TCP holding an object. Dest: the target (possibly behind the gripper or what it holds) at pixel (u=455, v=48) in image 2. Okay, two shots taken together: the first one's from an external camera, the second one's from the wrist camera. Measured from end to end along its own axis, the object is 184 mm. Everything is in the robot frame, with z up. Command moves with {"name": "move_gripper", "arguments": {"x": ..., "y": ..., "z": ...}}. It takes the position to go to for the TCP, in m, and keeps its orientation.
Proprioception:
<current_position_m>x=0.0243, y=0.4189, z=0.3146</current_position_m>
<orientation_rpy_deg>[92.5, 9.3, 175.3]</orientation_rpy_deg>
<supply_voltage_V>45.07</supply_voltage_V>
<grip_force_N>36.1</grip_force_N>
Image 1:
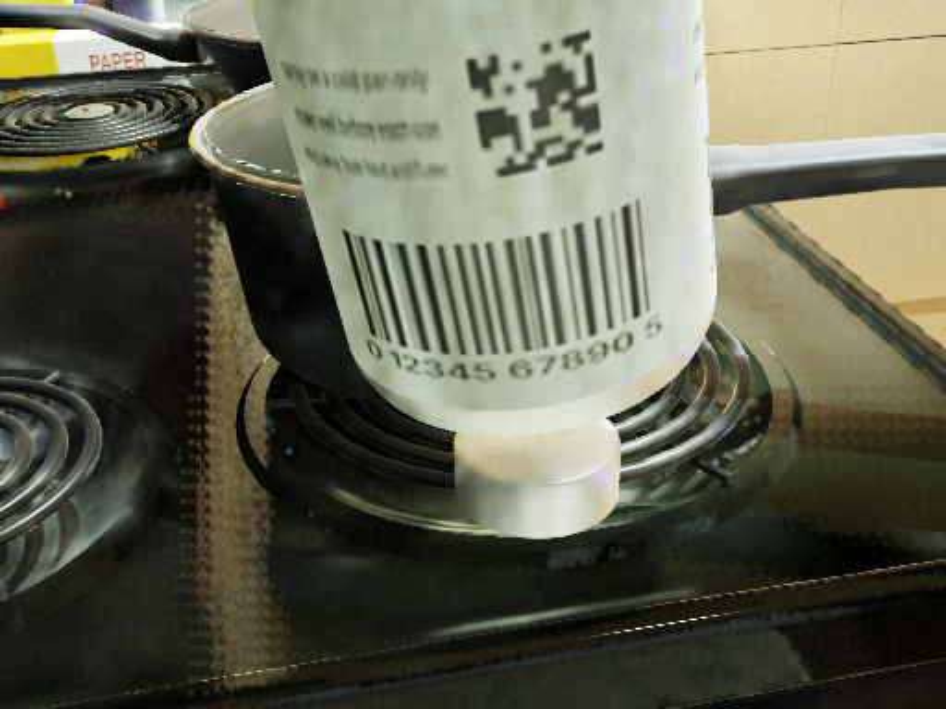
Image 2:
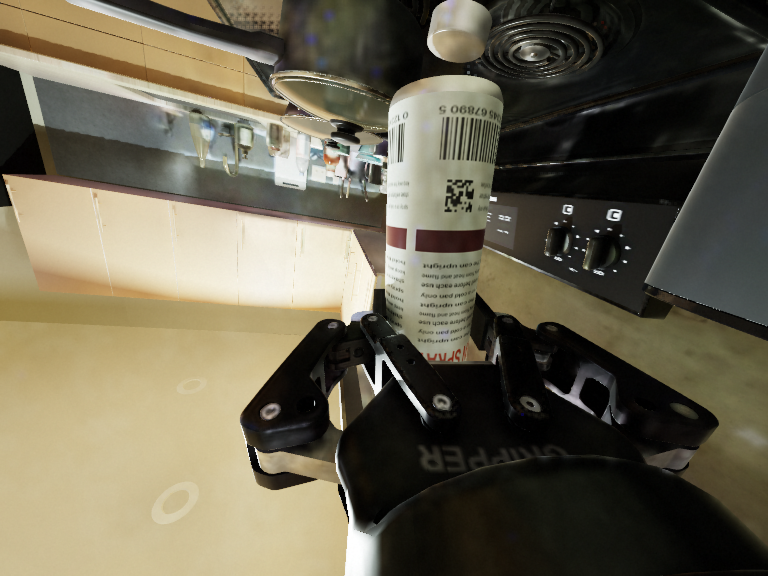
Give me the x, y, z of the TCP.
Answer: x=0.0243, y=0.4189, z=0.3146
